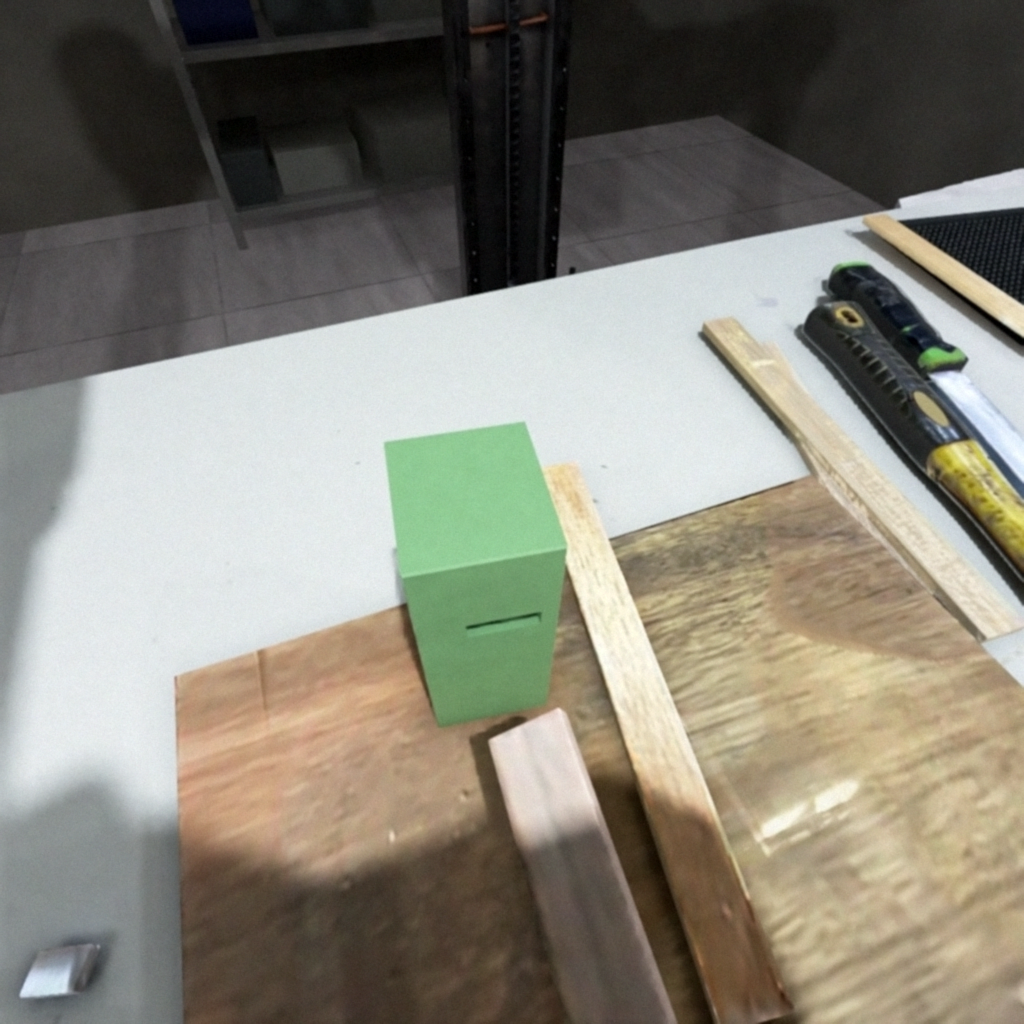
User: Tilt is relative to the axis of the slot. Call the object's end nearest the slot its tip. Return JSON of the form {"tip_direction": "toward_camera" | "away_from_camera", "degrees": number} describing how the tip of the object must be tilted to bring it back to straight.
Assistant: {"tip_direction": "away_from_camera", "degrees": 2}

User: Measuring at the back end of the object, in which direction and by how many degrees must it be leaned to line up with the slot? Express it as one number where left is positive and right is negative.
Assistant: +4°

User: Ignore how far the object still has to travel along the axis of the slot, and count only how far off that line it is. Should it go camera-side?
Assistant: Yes.

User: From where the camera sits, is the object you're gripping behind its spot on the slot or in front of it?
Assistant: Behind

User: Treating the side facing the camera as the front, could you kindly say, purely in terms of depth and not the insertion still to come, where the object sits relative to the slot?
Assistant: Behind it
